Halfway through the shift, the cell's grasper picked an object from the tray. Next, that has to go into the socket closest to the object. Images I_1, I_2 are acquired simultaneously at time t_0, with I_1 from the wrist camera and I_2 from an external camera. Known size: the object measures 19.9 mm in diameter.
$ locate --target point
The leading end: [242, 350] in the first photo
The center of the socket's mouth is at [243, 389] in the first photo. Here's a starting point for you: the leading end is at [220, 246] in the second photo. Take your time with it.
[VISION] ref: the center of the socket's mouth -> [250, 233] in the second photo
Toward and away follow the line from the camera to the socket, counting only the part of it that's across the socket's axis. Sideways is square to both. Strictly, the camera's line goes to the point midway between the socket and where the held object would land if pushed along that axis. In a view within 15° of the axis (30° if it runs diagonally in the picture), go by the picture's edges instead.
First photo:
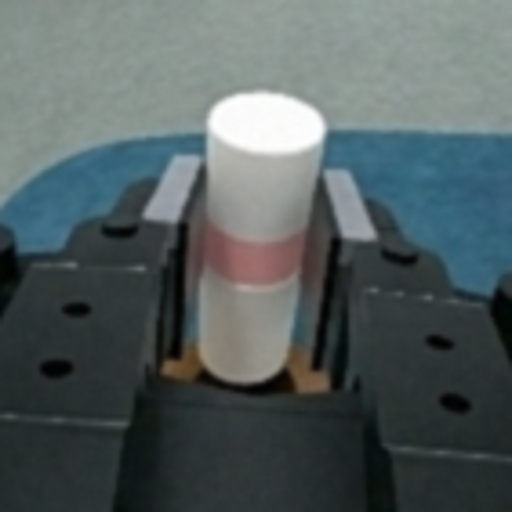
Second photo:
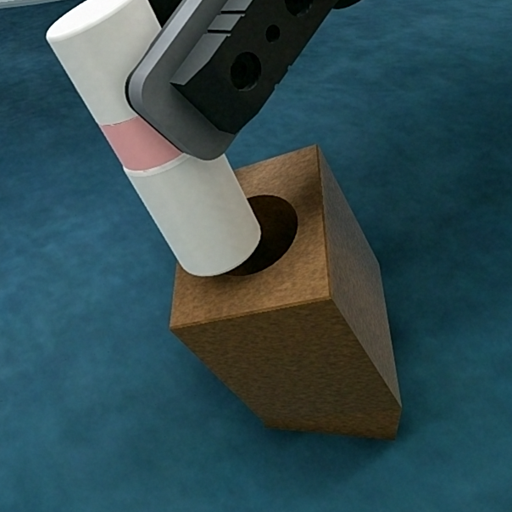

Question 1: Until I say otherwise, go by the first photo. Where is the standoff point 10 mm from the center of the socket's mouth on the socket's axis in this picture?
[241, 355]

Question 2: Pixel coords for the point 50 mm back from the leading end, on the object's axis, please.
[262, 167]

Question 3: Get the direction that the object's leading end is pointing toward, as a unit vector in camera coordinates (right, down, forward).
[-0.09, 0.68, 0.72]

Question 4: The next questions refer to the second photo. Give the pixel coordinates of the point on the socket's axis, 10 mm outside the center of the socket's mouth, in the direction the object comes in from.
[232, 208]

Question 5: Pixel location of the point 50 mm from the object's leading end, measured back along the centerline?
[117, 56]

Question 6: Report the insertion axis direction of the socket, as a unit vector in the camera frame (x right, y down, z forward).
[0.51, 0.61, 0.60]

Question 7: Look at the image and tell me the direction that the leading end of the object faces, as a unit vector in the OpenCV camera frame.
[0.45, 0.76, 0.48]

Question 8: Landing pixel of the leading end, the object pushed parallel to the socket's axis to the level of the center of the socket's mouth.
[229, 258]

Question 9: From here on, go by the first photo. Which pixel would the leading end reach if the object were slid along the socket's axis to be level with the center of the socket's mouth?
[243, 366]

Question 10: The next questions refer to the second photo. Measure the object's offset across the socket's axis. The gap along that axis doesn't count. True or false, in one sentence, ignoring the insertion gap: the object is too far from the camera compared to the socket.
False, it is not too far from the camera.

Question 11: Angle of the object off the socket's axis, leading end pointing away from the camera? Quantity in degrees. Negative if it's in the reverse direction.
-9

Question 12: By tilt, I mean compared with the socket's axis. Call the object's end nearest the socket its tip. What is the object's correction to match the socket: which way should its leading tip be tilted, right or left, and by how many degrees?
Right, 7 degrees

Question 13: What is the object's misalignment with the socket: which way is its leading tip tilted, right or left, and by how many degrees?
Left, 7 degrees

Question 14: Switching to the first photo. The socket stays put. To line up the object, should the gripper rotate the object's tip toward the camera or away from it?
Rotate the tip 10° toward the camera.

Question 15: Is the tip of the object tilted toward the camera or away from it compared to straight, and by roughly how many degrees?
Away from the camera, 10°
